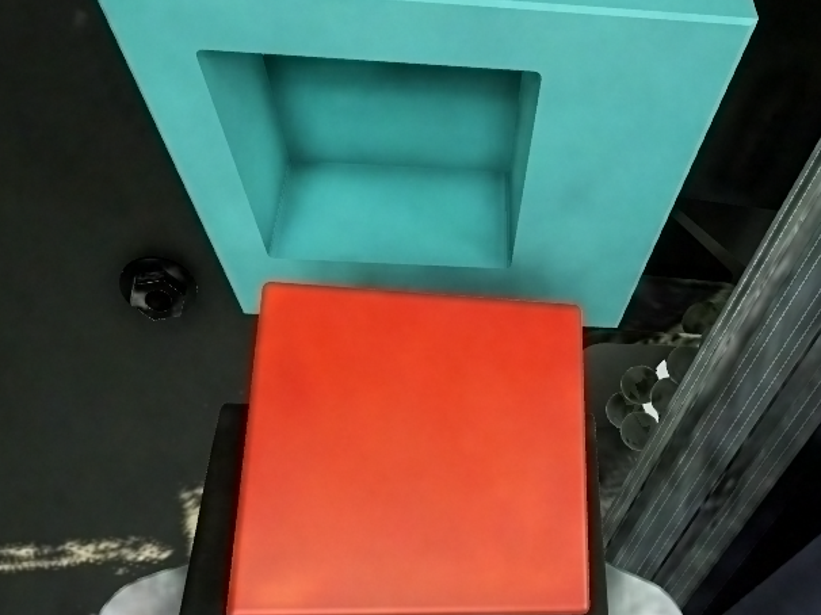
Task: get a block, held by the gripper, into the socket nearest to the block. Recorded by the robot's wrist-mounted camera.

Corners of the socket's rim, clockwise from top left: [193, 48], [542, 71], [510, 268], [268, 258]
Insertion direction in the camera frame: [0.00, -0.86, 0.51]
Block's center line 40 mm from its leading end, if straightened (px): [400, 566]
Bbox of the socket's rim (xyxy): [193, 48, 542, 268]
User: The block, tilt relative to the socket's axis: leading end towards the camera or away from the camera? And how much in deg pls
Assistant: Towards, 15 degrees
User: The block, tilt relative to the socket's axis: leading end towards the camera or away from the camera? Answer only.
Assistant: Towards
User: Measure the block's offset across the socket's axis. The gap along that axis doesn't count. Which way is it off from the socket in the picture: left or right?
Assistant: Right
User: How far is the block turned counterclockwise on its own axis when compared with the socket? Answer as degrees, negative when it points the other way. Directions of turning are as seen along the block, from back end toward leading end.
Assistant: -7
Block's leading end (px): [416, 332]
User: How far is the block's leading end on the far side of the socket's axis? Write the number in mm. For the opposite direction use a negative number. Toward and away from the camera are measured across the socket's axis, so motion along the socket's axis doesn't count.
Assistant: 16.8
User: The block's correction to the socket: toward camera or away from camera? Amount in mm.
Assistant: Toward camera, 16.8 mm.
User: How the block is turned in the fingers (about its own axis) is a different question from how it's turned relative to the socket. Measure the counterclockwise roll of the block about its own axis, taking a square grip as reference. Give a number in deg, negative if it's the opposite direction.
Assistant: -6
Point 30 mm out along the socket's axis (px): [365, 332]
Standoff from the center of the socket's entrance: 19.5 mm
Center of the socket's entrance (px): [383, 180]
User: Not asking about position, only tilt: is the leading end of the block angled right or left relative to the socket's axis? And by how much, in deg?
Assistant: Left, 2 degrees
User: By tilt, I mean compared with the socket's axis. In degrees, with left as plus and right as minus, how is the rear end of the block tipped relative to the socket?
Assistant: -2°
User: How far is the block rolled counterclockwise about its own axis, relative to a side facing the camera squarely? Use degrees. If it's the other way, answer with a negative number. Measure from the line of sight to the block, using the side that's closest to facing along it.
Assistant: -4
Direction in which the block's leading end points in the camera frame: [0.01, -0.96, 0.27]
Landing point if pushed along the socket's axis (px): [422, 245]
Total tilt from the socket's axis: 15 degrees
